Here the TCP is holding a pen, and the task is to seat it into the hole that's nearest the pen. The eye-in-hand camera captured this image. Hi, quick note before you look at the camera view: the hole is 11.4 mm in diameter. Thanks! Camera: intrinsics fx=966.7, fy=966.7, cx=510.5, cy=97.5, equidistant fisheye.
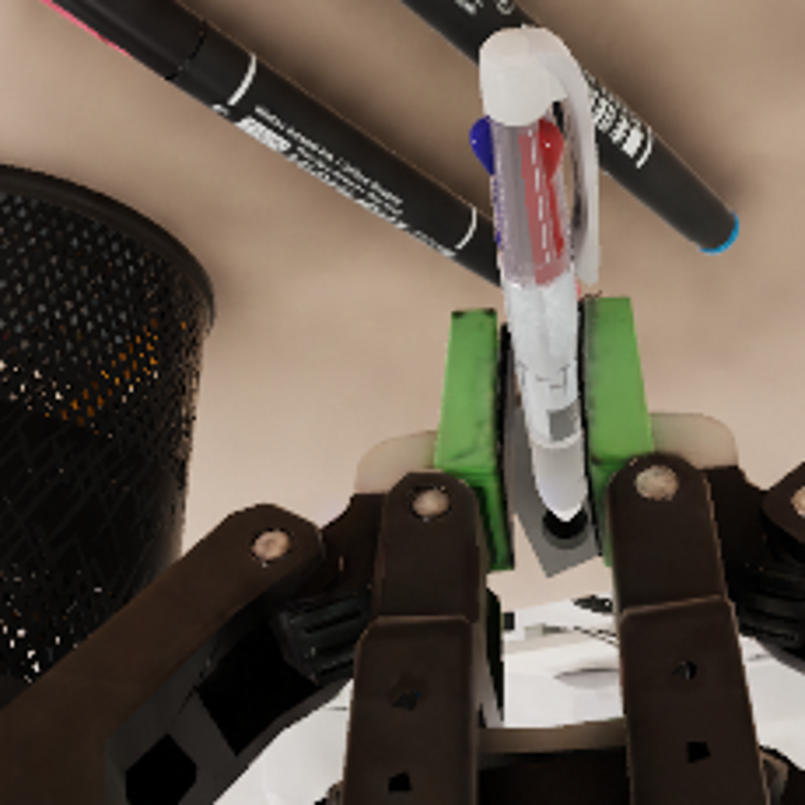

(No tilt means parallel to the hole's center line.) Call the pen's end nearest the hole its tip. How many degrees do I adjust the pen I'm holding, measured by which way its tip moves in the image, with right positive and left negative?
-3°
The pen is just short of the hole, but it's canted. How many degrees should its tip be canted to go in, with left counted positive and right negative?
+3°
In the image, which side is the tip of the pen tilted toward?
Right
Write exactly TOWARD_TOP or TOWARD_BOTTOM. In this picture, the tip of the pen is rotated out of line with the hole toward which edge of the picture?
TOWARD_BOTTOM
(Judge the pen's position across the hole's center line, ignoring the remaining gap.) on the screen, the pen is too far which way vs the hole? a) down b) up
b
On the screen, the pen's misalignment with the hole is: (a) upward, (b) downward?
(a) upward
